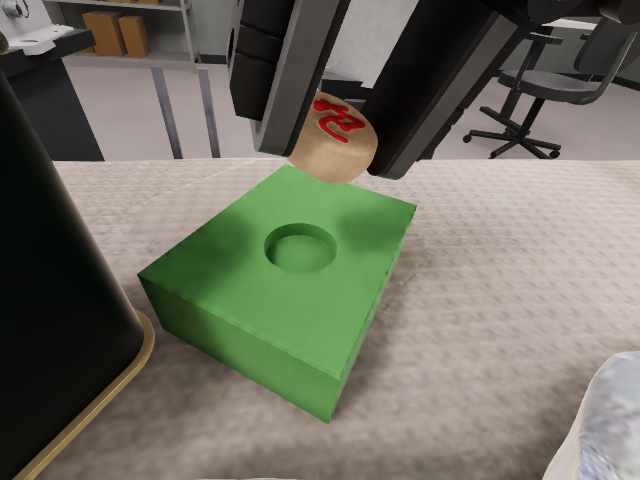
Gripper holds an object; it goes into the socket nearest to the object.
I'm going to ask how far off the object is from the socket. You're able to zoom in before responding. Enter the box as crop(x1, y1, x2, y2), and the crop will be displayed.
crop(140, 60, 450, 370)
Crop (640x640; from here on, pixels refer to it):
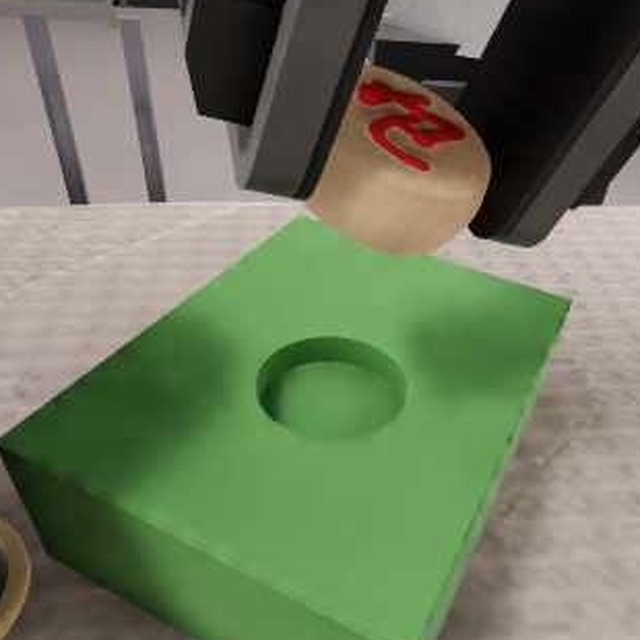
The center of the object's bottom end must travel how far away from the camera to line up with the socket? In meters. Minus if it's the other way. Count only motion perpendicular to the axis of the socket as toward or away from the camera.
0.0051
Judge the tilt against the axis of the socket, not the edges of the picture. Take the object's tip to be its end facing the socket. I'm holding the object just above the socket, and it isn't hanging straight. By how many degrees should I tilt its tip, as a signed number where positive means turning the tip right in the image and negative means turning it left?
19.3°
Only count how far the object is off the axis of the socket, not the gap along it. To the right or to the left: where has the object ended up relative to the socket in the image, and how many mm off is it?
To the right, 3.6 mm
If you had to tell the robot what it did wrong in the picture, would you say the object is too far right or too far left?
I'd say it's too far right.
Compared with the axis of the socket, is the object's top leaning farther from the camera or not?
no
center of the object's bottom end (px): (369, 191)
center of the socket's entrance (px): (332, 383)
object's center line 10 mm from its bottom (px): (405, 121)
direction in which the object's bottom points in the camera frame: [-0.40, 0.57, 0.71]
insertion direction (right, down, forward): [-0.08, 0.75, 0.66]
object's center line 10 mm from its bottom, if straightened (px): (376, 108)
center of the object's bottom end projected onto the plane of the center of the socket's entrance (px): (352, 406)
